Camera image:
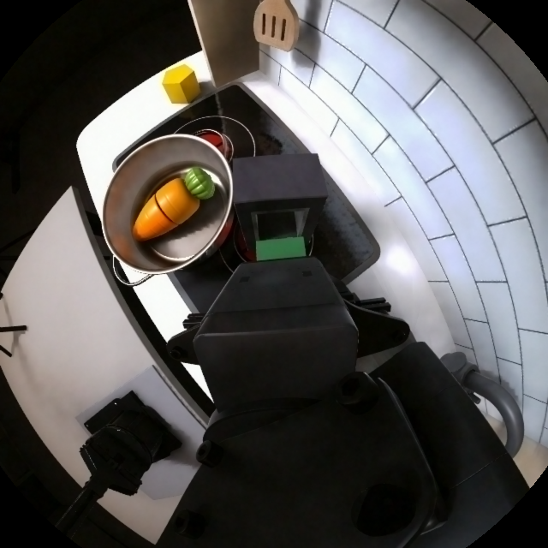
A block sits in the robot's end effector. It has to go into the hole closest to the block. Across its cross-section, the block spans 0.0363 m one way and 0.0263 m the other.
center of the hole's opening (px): (279, 226)
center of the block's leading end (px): (281, 253)
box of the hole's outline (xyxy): [255, 210, 304, 240]
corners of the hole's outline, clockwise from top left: (255, 214), (304, 210), (297, 236), (259, 240)
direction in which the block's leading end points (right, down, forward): [-0.06, -0.92, 0.38]

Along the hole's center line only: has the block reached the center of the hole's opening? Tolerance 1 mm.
no
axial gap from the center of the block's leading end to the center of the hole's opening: 16 mm
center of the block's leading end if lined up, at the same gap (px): (282, 251)
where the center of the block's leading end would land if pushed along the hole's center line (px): (279, 229)

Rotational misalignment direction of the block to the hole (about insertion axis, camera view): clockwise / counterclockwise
counterclockwise

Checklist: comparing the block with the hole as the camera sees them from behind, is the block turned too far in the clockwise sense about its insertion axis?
No

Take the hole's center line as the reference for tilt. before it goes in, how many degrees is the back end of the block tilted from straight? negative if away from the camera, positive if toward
+9°

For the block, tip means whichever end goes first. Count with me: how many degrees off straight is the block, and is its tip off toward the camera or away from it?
9 degrees, away from the camera.

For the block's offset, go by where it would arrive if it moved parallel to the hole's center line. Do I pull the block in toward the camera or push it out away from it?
Pull it in toward the camera, 4 mm.

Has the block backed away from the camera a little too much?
Yes
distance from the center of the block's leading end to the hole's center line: 4 mm
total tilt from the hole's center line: 9 deg
